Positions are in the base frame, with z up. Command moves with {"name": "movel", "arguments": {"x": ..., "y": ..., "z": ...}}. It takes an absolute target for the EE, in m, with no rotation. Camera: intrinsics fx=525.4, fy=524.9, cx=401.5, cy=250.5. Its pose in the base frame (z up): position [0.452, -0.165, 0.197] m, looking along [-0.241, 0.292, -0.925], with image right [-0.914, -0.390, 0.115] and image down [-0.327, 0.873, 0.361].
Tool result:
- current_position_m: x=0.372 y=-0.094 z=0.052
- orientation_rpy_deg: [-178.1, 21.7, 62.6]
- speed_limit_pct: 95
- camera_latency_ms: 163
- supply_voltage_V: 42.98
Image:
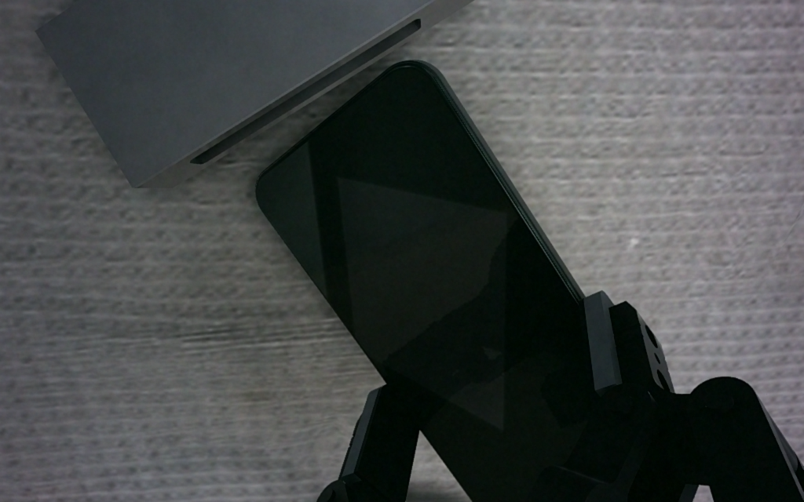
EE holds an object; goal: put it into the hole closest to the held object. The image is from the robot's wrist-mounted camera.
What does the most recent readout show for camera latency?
163 ms
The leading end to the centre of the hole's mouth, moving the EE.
{"name": "movel", "arguments": {"x": 0.380, "y": -0.099, "z": 0.054}}
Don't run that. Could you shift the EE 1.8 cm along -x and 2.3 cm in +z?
{"name": "movel", "arguments": {"x": 0.354, "y": -0.094, "z": 0.075}}
